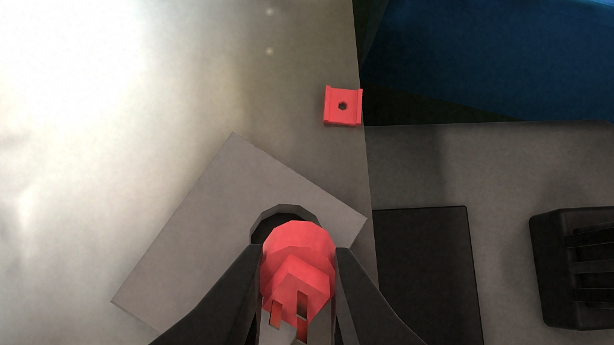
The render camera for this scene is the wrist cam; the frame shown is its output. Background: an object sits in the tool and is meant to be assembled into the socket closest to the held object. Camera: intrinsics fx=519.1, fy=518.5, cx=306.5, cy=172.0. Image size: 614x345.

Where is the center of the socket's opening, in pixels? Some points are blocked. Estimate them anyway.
(287, 241)
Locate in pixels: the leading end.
(299, 251)
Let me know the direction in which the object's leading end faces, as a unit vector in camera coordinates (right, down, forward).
[0.02, -0.33, 0.95]
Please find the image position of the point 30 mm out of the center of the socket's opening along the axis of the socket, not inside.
(293, 229)
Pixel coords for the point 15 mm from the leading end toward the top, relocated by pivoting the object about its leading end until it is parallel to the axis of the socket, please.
(304, 246)
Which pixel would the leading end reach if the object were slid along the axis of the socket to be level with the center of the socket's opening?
(293, 257)
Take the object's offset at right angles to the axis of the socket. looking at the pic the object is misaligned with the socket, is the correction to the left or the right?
to the left
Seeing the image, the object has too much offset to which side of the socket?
The right
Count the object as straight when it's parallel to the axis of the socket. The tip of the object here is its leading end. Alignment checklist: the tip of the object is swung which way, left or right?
right
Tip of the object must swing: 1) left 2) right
1
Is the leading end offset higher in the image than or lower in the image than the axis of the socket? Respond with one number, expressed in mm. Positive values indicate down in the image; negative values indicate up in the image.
4.5
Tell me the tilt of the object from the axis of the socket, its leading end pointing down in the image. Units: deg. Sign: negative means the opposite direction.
-32
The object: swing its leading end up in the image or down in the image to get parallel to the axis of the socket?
Down
